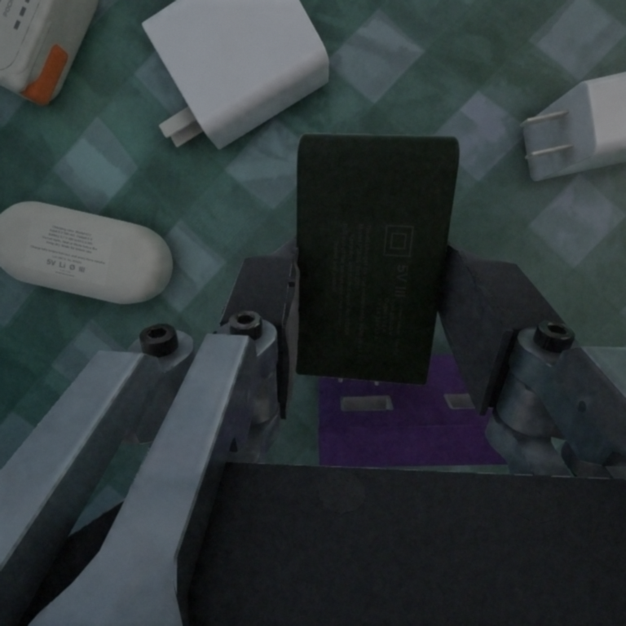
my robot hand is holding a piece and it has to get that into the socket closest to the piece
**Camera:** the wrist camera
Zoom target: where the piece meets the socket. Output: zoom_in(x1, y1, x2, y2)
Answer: zoom_in(240, 240, 450, 450)
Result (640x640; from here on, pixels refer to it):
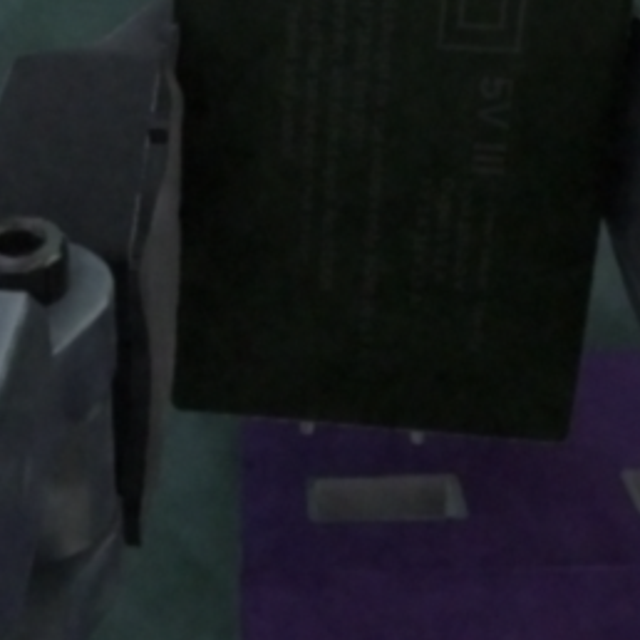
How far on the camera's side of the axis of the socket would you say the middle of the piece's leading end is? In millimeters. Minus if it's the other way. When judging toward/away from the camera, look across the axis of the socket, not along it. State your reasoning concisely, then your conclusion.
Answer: Leading end at (362, 427), socket at (384, 497)
Gap along the axis ≈ 7.8 mm
Pushed straight in, it lands at (361, 483)
Its miss has a component of 12.7 px further from the camera
Scale that way ≈ 4.84 px/mm
Offset = 12.7 / 4.84 = 2.6 mm
Final answer: -2.6
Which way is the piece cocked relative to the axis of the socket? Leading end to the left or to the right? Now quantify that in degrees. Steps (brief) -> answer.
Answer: Leading end at (362, 427)
30 mm back along its center line: (379, 186)
If it were straight, that would be at (363, 186)
The difference has a component of 16.0 px to the right
At about 9.34 px/mm, that's 16.0 / 9.34 = 1.7 mm
Its back end leans asin(1.7 / 30) = 3° that way, so its leading end points to the left
Final answer: 3° left
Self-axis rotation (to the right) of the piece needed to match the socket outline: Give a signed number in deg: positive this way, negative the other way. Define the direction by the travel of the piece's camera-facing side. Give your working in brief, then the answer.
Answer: Across its leading end, its midline runs from (301, 421) to (422, 432)
Matched to the socket, that would run from (301, 425) to (422, 428)
So it's rolled about 7° to the left
Final answer: 7
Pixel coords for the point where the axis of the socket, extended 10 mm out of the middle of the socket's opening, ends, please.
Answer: (385, 423)
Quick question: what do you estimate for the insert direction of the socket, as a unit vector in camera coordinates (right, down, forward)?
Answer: [0.03, 0.93, 0.37]
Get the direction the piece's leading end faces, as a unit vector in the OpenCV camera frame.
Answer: [-0.02, 0.93, 0.38]
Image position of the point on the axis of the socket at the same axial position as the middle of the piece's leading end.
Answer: (385, 439)
